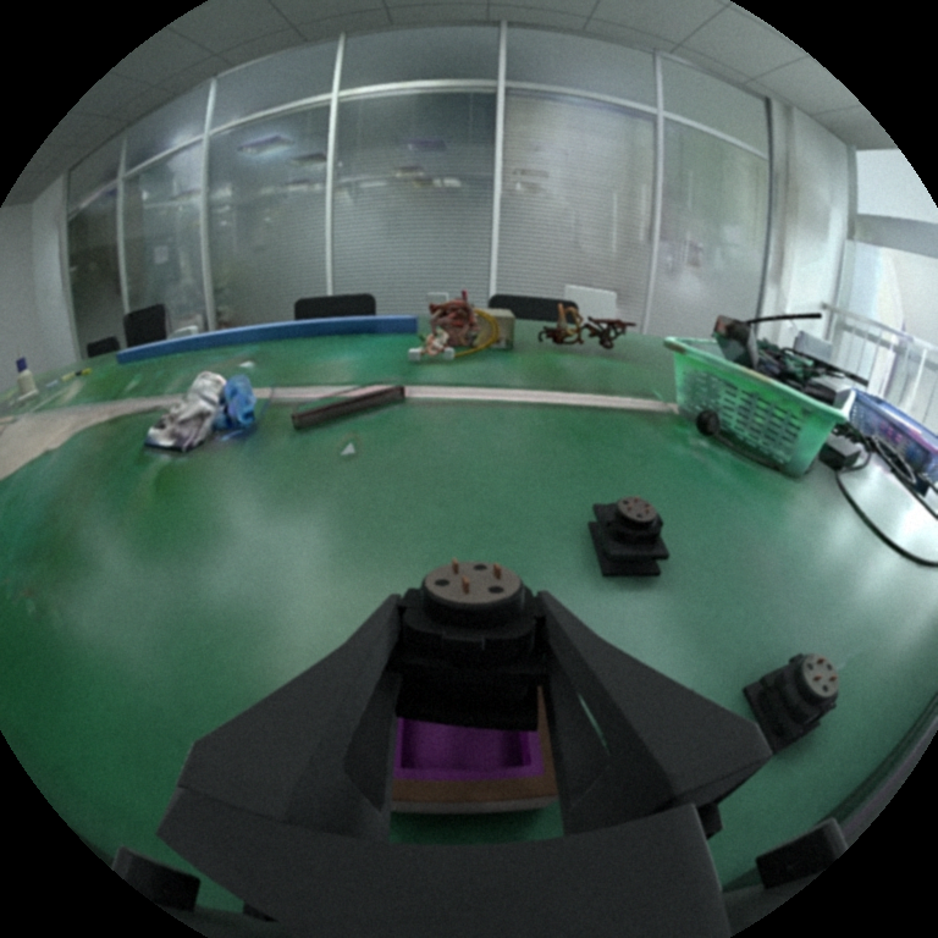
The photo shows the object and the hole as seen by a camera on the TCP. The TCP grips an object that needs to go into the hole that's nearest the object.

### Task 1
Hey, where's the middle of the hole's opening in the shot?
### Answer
(461, 707)

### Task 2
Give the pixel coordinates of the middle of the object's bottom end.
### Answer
(471, 677)

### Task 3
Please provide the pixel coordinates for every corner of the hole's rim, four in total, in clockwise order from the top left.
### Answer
(403, 652), (516, 651), (531, 765), (394, 767)

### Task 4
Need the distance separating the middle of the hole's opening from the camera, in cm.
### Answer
13.7 cm

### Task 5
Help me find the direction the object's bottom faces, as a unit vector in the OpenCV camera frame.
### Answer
[-0.01, 0.99, 0.16]

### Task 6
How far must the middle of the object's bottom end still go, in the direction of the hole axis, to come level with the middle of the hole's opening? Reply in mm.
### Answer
17.7 mm

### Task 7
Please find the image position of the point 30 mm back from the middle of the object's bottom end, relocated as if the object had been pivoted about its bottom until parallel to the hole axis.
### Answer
(476, 625)

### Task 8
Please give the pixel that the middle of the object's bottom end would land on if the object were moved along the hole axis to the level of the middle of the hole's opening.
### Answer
(469, 699)

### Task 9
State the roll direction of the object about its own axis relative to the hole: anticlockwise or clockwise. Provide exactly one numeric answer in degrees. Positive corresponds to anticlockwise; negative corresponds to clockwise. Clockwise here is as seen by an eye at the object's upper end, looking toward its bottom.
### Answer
-10

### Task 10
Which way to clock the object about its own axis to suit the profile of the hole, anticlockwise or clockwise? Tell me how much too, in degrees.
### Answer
Anticlockwise, 10 degrees

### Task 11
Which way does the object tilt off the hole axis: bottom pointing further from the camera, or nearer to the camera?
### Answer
Nearer

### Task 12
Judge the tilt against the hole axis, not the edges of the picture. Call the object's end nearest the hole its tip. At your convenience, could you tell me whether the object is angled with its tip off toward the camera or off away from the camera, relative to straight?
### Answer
Toward

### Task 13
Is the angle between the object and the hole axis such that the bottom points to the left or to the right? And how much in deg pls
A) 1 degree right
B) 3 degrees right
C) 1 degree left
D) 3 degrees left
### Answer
B

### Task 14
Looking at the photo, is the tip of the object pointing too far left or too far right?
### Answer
It's pointing too far right.

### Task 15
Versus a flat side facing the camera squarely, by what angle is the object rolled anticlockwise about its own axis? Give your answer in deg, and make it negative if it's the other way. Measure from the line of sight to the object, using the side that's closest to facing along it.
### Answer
-7

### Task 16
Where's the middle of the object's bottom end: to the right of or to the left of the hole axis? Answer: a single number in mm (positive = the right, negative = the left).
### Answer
+2.4

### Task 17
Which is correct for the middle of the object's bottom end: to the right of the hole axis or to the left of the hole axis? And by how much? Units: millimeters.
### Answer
Right, 2.4 mm

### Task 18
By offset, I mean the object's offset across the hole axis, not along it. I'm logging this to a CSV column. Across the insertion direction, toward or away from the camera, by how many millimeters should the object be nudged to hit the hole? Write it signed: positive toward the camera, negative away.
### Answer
3.7

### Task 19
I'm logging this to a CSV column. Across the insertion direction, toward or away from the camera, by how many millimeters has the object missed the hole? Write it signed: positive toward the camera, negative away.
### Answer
-3.7
